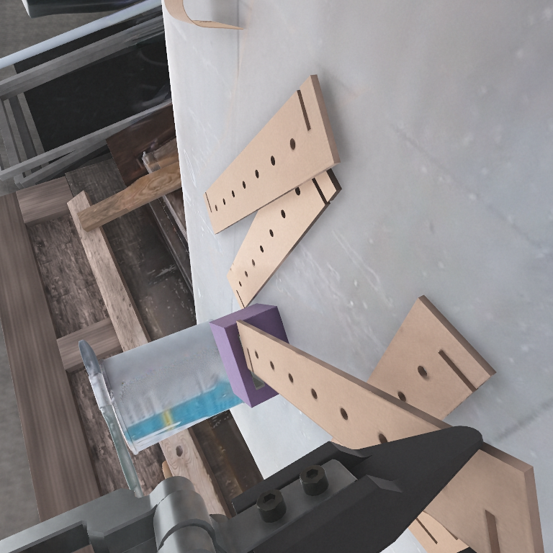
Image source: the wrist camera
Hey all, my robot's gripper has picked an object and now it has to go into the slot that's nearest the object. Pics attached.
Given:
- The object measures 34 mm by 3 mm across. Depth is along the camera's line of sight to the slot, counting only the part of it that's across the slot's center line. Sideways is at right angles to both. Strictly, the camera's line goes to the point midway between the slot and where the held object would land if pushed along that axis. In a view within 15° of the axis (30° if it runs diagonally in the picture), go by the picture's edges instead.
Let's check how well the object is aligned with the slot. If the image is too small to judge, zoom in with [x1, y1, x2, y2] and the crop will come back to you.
[200, 270, 350, 420]
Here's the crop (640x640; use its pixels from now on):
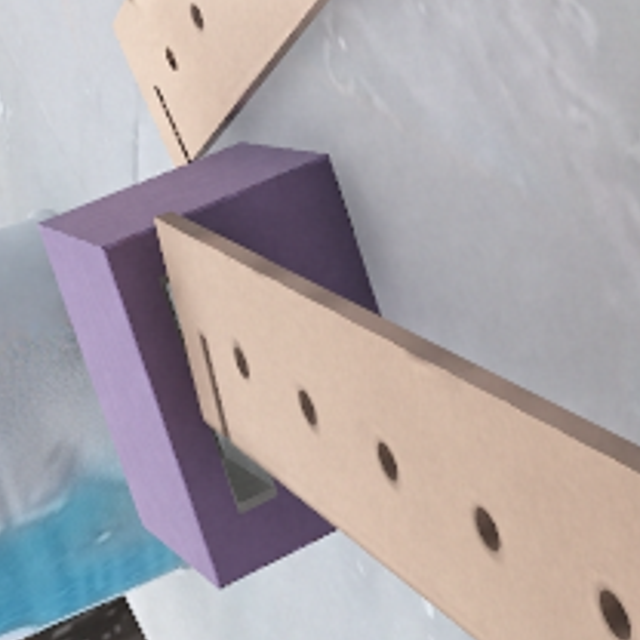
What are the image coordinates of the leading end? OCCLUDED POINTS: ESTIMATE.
(188, 317)
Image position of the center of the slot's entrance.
(219, 387)
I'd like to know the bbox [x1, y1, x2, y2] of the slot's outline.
[163, 270, 273, 504]
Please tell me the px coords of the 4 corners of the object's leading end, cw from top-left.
(153, 217), (171, 211), (221, 414), (204, 420)
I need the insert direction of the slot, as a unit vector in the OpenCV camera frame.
[-0.40, 0.01, 0.92]
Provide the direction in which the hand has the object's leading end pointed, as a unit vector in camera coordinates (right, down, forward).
[-0.40, -0.06, 0.91]
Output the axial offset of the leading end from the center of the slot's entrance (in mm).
1.4 mm
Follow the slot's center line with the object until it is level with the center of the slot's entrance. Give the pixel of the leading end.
(185, 315)
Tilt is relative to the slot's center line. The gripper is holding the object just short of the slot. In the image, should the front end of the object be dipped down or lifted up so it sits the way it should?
down
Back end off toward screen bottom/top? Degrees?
Toward screen bottom, 3.7°
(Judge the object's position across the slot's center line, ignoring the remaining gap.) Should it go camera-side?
No.
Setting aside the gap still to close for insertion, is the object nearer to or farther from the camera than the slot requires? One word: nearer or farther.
nearer
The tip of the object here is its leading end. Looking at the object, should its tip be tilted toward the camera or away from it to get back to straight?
away
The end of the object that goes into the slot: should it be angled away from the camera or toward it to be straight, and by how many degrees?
Away from the camera, 2.3°
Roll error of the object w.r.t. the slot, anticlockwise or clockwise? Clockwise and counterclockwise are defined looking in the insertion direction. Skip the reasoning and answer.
Clockwise
